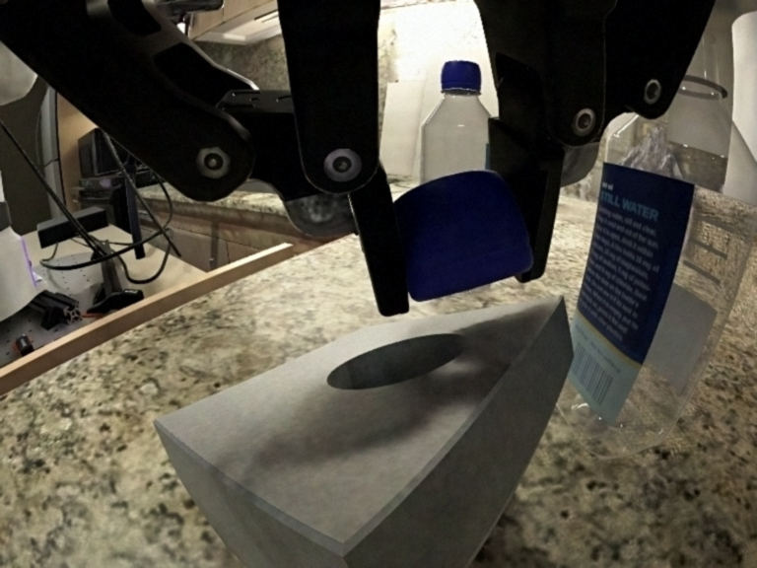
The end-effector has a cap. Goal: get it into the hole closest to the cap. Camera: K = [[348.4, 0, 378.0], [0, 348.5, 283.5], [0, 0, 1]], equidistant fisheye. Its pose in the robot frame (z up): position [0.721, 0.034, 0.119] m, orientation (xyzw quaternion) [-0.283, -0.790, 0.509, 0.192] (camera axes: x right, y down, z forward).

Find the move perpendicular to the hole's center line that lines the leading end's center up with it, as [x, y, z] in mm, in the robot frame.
[20.0, -8.5, -4.4]

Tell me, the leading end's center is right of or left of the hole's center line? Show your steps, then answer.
Leading end at (473, 285), hole at (396, 358)
Gap along the axis ≈ 9.9 mm
Pushed straight in, it lands at (484, 326)
Its miss has a component of 92.9 px right
Scale that way ≈ 4.41 px/mm
Offset = 92.9 / 4.41 = 21.1 mm
=> Right

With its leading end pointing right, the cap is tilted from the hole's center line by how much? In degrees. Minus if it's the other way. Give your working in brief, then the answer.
Leading end at (473, 285)
20 mm back along its center line: (449, 204)
If it were straight, that would be at (450, 202)
The difference has a component of 0.6 px left
At about 4.21 px/mm, that's 0.6 / 4.21 = 0.1 mm
Its back end leans asin(0.1 / 20) = 0° that way
=> 0

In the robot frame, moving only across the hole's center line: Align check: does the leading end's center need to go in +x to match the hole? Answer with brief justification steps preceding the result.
Move right ≈ -21.0 mm, along [-0.72, 0.62, 0.32]
Move away from the camera ≈ -7.0 mm, along [-0.69, -0.64, -0.33]
x: -21.0 × -0.72 + -7.0 × -0.69 = 20.0 mm
=> Yes

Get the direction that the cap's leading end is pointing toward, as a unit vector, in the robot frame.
[0.05, 0.51, -0.86]

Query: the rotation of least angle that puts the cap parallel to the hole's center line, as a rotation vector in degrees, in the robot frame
[-4, 3, 1]

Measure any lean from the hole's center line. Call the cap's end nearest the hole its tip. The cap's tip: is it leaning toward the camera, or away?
toward

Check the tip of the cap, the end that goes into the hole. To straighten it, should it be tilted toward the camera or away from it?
Away from it

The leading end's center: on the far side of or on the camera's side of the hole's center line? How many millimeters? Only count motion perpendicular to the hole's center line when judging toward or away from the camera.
7.0 mm to the far side

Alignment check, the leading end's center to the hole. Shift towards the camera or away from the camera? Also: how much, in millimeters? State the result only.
7.0 mm towards

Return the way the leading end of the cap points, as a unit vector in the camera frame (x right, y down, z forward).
[0.28, 0.96, -0.04]
